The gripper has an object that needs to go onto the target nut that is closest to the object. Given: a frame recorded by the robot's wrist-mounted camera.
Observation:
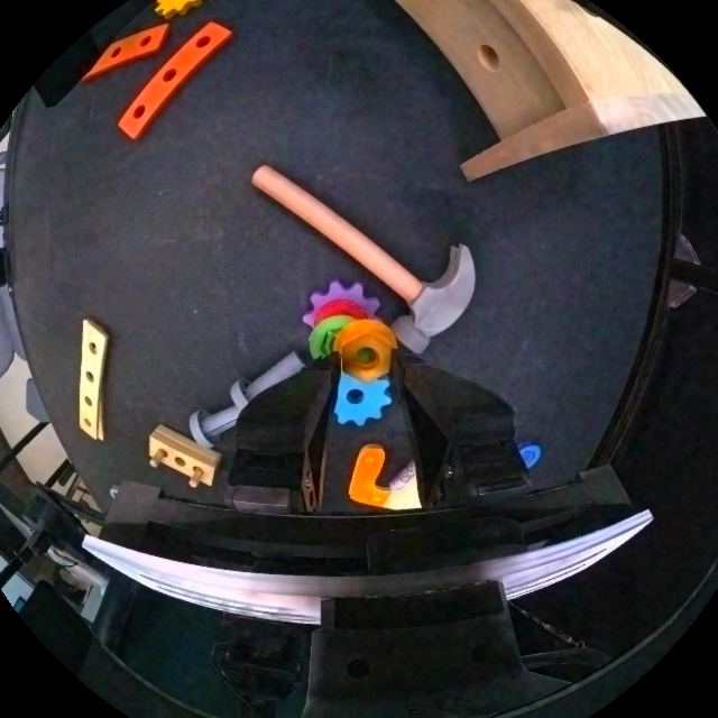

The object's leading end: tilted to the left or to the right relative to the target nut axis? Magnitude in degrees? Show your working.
Leading end at (365, 349)
10 mm back along its center line: (366, 357)
If it were straight, that would be at (366, 357)
The difference has a component of 0.2 px to the right
At about 1.99 px/mm, that's 0.2 / 1.99 = 0.1 mm
Its tail end leans asin(0.1 / 10) = 1° that way, so its leading end points to the left
Answer: 1° left

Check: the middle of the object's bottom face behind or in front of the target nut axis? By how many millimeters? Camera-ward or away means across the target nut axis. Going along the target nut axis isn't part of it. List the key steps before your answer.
Leading end at (365, 349), target nut at (341, 346)
Gap along the axis ≈ 2.9 mm
Pushed straight on, it lands at (365, 347)
Its miss has a component of 1.6 px away from the viewer
Scale that way ≈ 1.72 px/mm
Offset = 1.6 / 1.72 = 0.9 mm
Answer: 0.9 mm behind

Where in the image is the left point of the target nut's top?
(309, 347)

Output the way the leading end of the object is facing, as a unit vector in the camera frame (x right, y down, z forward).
[-0.03, -0.41, 0.91]
